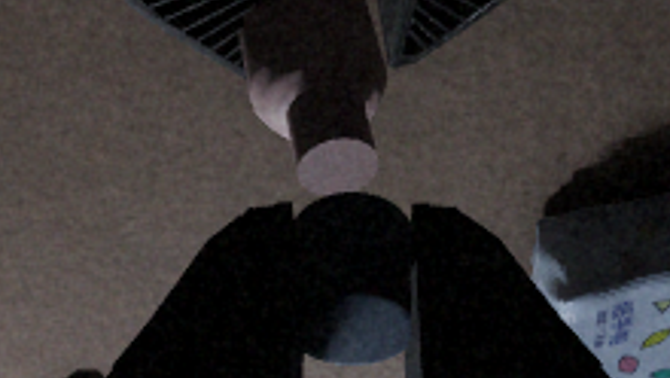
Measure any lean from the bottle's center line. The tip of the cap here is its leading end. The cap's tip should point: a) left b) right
a

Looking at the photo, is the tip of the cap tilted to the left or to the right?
To the right.

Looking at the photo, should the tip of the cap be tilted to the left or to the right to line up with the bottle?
To the left.

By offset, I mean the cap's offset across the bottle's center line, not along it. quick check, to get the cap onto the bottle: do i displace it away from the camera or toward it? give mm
away from the camera, 8.1 mm

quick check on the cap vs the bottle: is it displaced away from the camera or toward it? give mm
toward the camera, 8.1 mm
